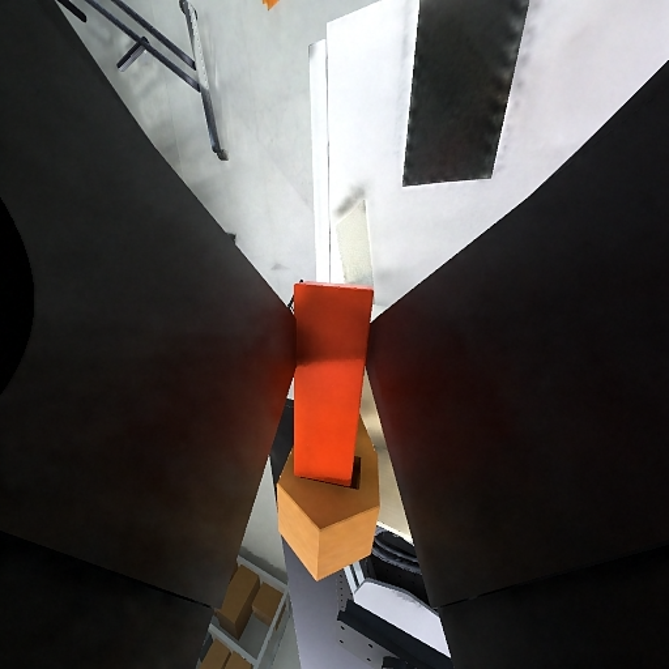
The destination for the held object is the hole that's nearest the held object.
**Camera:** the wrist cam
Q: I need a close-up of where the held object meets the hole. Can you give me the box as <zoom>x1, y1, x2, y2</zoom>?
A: <zoom>190, 280, 440, 530</zoom>
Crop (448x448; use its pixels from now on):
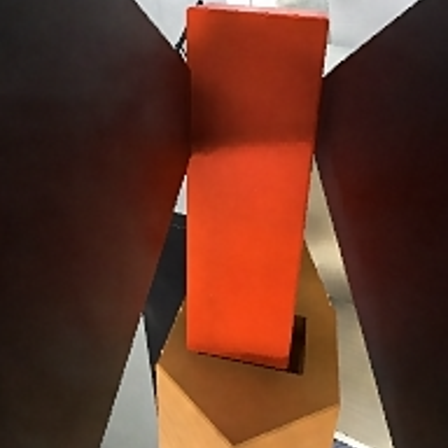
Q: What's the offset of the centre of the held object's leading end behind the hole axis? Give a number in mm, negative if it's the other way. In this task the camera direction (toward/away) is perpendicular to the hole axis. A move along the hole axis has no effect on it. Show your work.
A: Leading end at (241, 333), hole at (254, 333)
Gap along the axis ≈ 0.6 mm
Pushed straight in, it lands at (241, 335)
Its miss has a component of 2.3 px toward the viewer
Scale that way ≈ 3.27 px/mm
Offset = 2.3 / 3.27 = 0.7 mm
So: -0.7
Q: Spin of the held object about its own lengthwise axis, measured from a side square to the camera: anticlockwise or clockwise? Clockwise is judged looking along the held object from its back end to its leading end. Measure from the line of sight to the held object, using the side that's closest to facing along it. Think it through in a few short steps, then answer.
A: Across its leading end, its midline runs from (195, 324) to (289, 342)
Square to the camera, that would run from (193, 330) to (289, 336)
So it's rolled about 8° clockwise
So: clockwise
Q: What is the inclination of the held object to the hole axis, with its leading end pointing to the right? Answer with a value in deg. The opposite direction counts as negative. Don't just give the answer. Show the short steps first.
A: Leading end at (241, 333)
50 mm back along its center line: (251, 180)
If it were straight, that would be at (251, 181)
The difference has a component of 0.1 px to the left
At about 4.14 px/mm, that's 0.1 / 4.14 = 0.0 mm
Its back end leans asin(0.0 / 50) = 0° that way
So: 0
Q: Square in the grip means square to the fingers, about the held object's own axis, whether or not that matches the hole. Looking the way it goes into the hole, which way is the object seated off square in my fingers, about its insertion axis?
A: Clockwise
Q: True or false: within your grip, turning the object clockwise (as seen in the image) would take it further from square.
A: True
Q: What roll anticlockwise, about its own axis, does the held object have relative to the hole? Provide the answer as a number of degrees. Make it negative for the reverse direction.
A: 0
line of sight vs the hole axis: 38°
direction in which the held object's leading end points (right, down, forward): [-0.06, 0.95, 0.32]
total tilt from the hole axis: 1°
